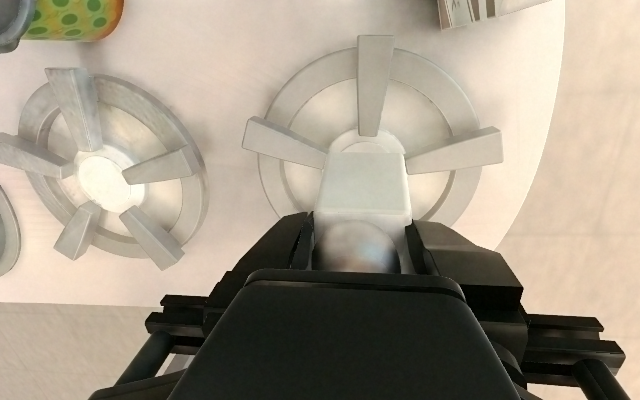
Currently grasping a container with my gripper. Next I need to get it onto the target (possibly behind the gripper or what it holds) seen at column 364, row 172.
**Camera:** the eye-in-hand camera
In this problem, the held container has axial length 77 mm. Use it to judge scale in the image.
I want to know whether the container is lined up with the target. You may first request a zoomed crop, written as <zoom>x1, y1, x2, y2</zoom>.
<zoom>260, 110, 510, 360</zoom>
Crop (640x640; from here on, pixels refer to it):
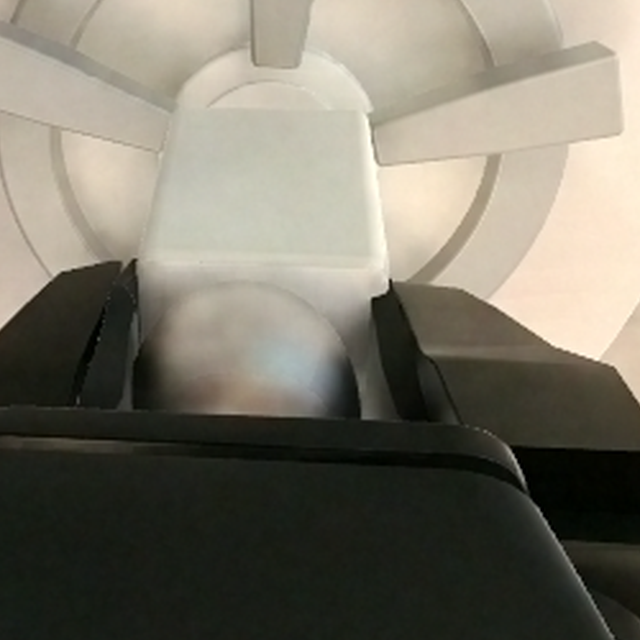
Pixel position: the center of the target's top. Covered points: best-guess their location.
(267, 160)
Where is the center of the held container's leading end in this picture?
(265, 199)
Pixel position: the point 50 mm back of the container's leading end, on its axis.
(258, 340)
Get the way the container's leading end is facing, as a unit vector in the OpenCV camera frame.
[0.14, -0.40, 0.91]
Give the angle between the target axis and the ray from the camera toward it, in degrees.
20°
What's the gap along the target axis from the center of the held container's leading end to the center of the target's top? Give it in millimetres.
34 mm
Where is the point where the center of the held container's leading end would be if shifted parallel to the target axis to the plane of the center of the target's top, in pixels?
(266, 140)
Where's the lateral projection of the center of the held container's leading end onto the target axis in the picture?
(265, 222)
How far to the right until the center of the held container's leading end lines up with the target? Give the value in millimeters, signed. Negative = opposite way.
0
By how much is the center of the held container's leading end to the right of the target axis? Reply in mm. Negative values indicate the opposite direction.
0
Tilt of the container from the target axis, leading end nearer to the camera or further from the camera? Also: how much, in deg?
Further, 2°
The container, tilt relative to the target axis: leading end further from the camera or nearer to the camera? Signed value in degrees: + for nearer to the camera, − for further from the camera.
-2
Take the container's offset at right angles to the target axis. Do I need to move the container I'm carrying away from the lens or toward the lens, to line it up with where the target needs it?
I need to move it away from the lens.
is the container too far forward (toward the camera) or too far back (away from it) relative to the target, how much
too far forward, 5 mm
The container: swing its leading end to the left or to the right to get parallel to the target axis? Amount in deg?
0°
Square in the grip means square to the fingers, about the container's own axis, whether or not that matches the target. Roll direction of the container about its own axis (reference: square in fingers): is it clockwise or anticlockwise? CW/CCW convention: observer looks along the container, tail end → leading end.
Clockwise
